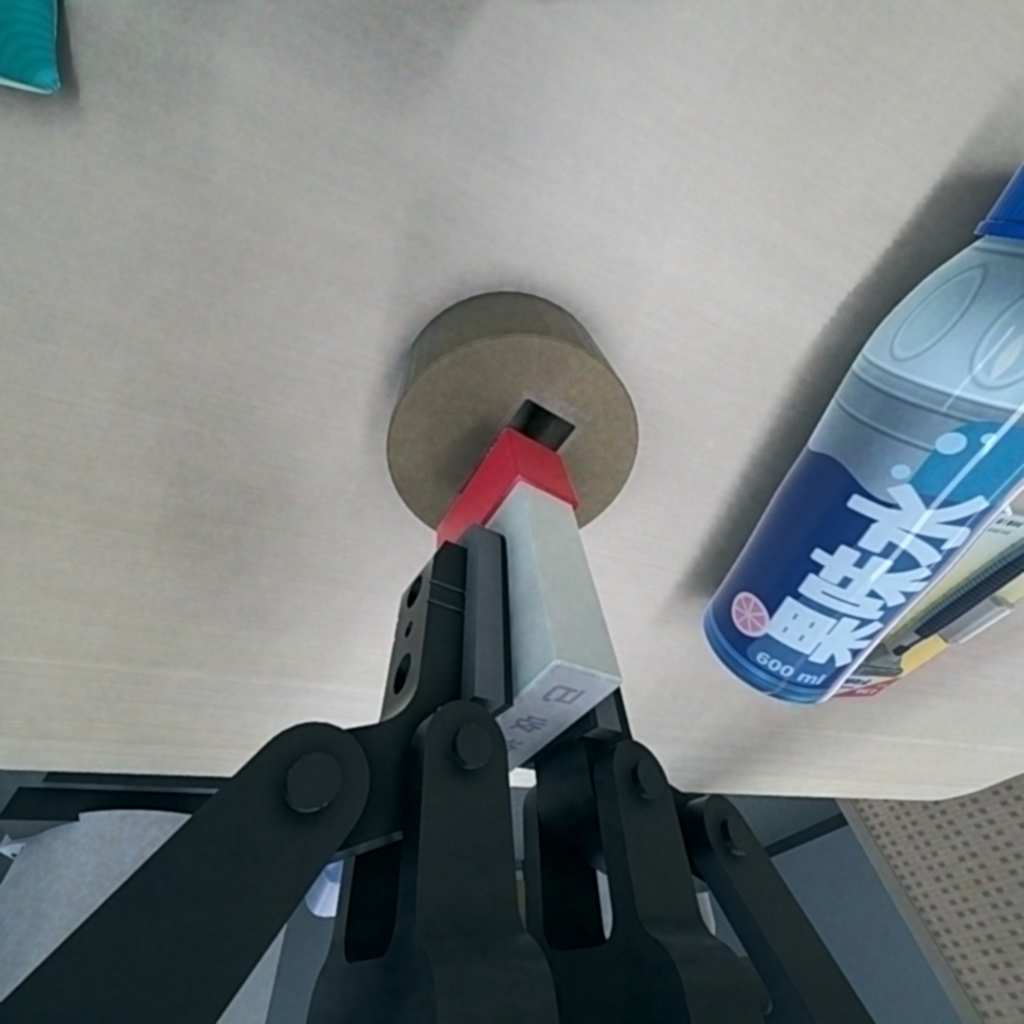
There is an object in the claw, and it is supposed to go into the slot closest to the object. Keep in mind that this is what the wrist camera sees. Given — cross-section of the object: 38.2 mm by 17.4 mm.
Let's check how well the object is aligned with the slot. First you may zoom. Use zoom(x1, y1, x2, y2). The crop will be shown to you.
zoom(320, 210, 890, 780)
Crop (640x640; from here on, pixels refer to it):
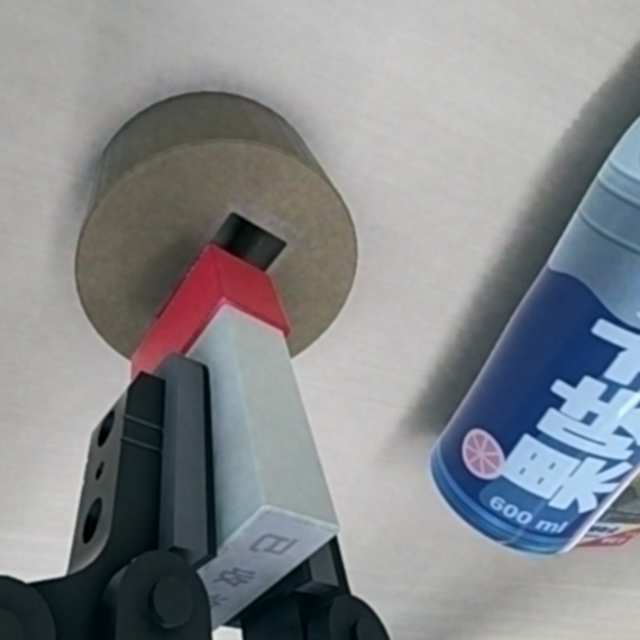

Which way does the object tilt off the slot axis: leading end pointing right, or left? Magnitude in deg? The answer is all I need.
left, 1.3°

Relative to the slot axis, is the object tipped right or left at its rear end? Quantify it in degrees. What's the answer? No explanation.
right, 1.3°

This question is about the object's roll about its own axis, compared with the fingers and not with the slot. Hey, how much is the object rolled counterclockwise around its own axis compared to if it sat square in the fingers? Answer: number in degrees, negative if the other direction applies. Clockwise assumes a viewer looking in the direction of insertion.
0.2

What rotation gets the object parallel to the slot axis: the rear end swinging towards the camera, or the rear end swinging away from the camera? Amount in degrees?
away, 2.2°

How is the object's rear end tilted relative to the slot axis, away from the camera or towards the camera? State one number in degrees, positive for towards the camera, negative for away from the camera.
2.2

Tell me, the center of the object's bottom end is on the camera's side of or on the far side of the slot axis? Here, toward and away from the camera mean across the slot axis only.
camera's side

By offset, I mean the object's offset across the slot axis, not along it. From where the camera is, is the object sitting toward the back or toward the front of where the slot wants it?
front

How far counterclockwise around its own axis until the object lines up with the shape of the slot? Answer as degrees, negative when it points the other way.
0.1

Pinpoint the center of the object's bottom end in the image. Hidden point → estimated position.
(197, 319)

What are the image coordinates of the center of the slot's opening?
(219, 283)

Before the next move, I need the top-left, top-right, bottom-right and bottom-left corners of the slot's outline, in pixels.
(232, 210), (288, 243), (208, 342), (155, 319)

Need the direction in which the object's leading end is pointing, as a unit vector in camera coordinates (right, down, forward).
[-0.11, -0.61, 0.79]

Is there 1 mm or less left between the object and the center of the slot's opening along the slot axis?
no

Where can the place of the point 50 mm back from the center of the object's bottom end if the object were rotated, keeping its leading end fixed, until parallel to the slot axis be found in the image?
(217, 499)

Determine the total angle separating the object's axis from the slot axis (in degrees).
2.6°
